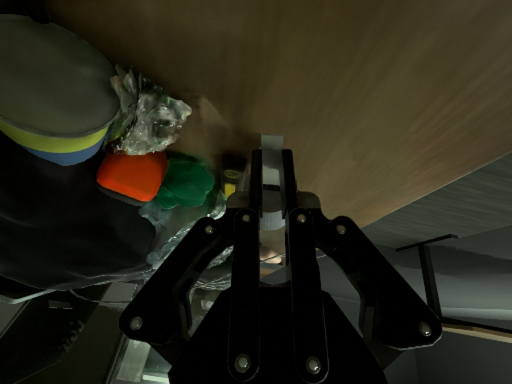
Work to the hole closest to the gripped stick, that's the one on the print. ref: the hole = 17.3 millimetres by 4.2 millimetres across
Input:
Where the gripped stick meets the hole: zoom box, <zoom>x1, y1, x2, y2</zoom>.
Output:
<zoom>210, 110, 310, 210</zoom>
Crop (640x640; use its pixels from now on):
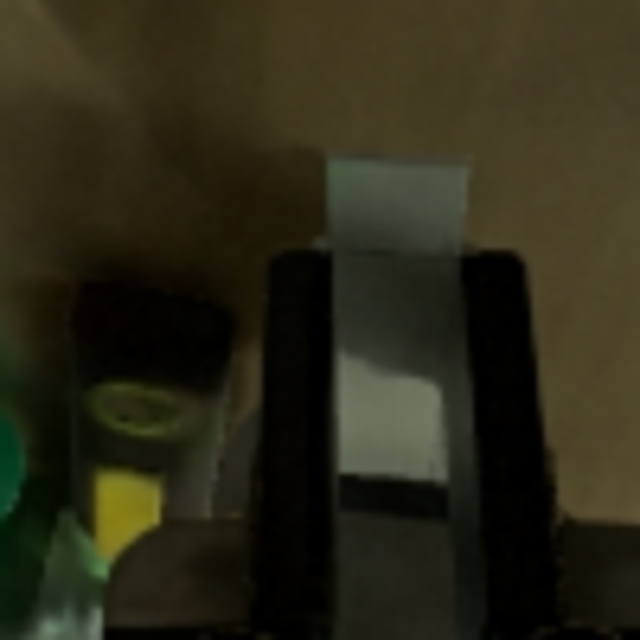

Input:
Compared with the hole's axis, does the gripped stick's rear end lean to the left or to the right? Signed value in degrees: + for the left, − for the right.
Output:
-1

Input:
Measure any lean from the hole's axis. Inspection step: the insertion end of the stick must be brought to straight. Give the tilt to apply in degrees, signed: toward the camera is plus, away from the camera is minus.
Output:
2°

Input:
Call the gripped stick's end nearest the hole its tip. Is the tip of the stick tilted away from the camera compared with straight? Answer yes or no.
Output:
yes

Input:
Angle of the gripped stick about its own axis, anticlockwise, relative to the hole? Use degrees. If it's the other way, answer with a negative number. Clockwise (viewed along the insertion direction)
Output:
3

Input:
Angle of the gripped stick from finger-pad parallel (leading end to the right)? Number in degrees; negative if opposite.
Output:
0
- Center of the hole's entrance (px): [383, 499]
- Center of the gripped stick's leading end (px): [382, 470]
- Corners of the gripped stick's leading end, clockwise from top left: [318, 458], [447, 465], [446, 482], [317, 474]
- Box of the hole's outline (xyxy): [310, 476, 457, 521]
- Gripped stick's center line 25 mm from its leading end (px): [388, 355]
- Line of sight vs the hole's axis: 29°
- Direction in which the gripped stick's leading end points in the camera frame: [0.03, 0.44, 0.90]
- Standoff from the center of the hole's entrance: 4 mm
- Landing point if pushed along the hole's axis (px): [382, 485]
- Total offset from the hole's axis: 2 mm
